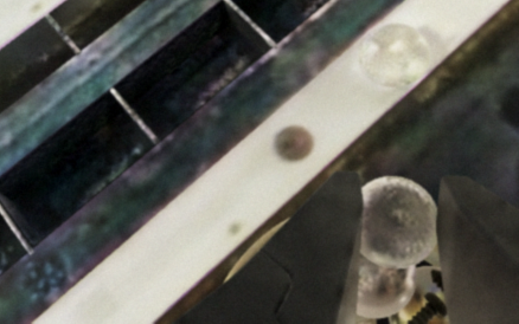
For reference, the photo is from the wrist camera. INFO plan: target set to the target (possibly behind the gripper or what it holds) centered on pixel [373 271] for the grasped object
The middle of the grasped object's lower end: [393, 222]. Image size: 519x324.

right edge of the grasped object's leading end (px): [439, 221]
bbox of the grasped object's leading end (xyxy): [347, 177, 439, 269]
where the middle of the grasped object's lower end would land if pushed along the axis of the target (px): [390, 232]
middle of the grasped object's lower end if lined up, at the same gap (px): [375, 262]

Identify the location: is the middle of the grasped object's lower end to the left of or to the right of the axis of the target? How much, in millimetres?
3 mm right

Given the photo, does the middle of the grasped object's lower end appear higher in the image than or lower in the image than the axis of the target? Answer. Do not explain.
higher
